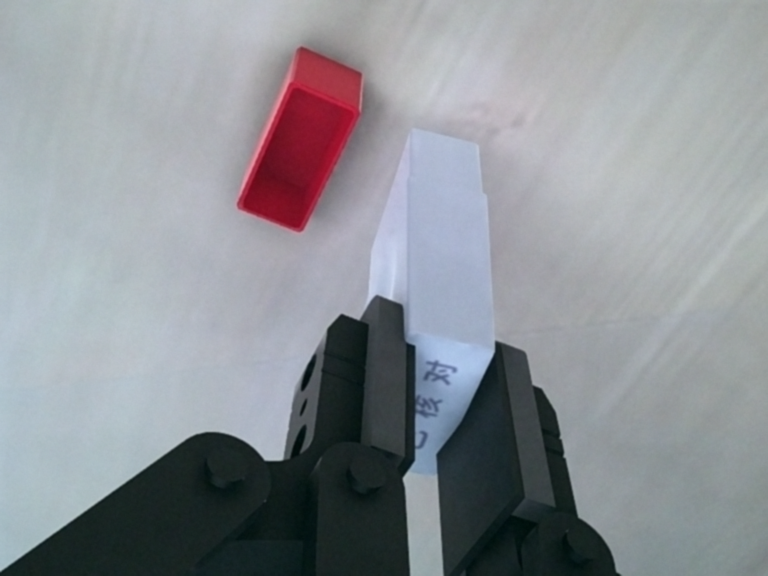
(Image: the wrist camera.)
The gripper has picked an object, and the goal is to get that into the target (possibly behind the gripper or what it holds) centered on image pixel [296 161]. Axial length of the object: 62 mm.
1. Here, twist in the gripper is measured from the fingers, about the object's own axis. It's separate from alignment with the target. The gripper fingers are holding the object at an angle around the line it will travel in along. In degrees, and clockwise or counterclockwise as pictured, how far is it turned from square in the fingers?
10 degrees, counterclockwise
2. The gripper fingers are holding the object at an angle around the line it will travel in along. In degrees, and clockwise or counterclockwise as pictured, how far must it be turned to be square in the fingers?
10 degrees, clockwise
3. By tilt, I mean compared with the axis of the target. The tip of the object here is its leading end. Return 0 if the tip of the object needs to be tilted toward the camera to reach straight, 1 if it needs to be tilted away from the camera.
1
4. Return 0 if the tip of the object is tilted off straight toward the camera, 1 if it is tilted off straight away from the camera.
0
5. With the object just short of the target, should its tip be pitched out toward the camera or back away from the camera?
Back away from the camera
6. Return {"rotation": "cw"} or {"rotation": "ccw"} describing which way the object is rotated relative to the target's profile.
{"rotation": "ccw"}
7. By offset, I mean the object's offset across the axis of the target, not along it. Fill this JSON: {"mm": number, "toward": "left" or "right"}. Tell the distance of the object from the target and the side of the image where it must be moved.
{"mm": 29.3, "toward": "left"}
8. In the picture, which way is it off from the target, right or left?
right
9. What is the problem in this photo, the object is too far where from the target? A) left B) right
B
